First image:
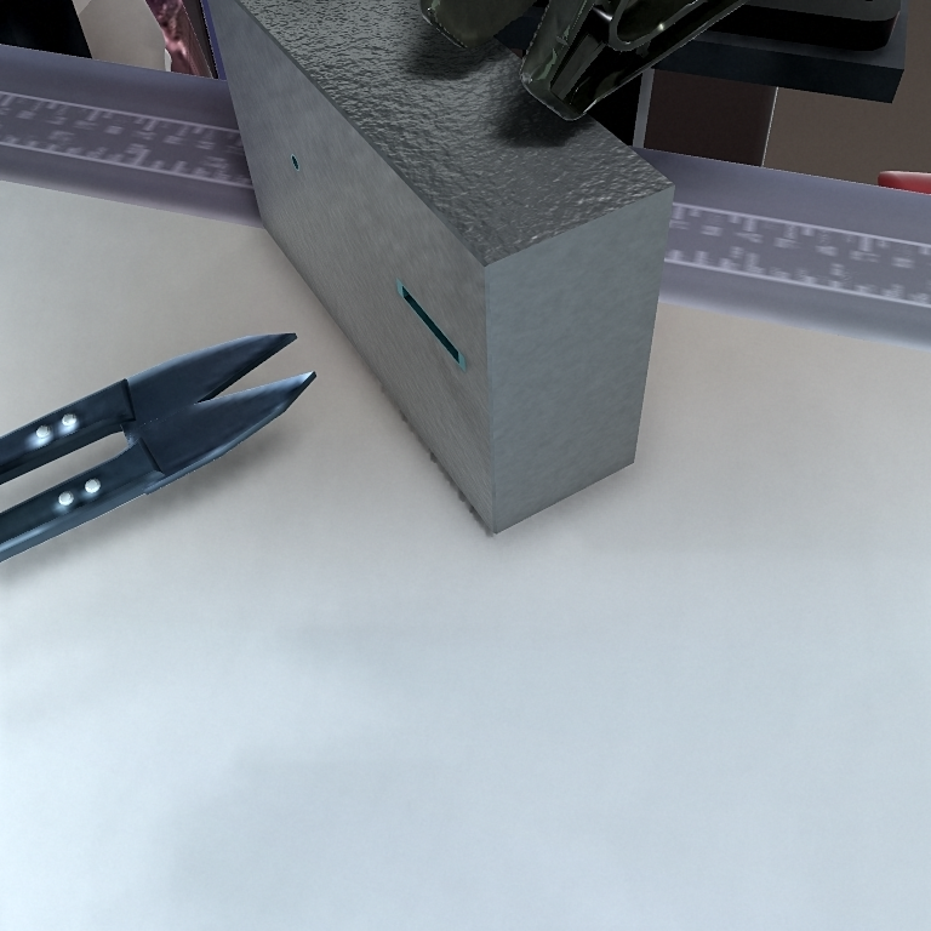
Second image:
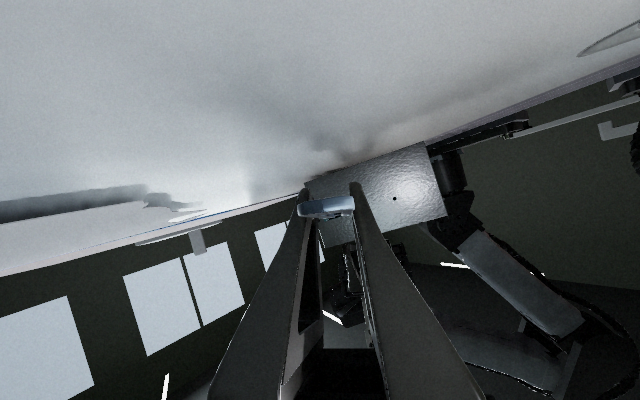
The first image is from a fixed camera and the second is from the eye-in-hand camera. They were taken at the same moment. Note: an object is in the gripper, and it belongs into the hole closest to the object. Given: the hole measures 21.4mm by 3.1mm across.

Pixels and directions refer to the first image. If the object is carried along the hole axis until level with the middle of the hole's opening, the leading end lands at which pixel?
(410,309)
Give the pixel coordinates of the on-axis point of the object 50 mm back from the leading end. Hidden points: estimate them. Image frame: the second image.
(336,212)
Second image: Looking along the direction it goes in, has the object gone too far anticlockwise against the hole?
No
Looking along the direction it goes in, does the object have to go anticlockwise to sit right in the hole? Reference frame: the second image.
Yes
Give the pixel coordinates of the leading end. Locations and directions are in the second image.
(340,214)
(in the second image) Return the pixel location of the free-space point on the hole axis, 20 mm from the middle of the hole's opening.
(332,219)
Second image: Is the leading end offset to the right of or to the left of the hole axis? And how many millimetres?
Right, 6.9 mm
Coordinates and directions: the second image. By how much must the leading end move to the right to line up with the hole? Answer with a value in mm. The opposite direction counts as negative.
-6.9
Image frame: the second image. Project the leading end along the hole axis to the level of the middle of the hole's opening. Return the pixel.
(342,211)
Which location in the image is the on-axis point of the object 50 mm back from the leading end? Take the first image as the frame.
(57,473)
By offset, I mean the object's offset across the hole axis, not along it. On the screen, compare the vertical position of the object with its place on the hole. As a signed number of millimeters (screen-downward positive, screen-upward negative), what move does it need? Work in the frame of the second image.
+5.4 mm
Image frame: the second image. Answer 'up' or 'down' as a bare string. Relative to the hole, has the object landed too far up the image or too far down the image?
up
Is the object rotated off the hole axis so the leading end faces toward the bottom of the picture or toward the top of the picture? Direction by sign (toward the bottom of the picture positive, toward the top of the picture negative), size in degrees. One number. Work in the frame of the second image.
10
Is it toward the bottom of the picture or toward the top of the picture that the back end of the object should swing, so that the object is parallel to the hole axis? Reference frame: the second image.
Down
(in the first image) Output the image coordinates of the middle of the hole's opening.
(429,323)
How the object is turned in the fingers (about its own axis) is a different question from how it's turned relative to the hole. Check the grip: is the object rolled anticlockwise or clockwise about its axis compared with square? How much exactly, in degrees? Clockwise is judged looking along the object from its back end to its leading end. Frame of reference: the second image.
Anticlockwise, 3°
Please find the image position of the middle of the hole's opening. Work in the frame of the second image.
(335,216)
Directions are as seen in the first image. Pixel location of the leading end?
(306,354)
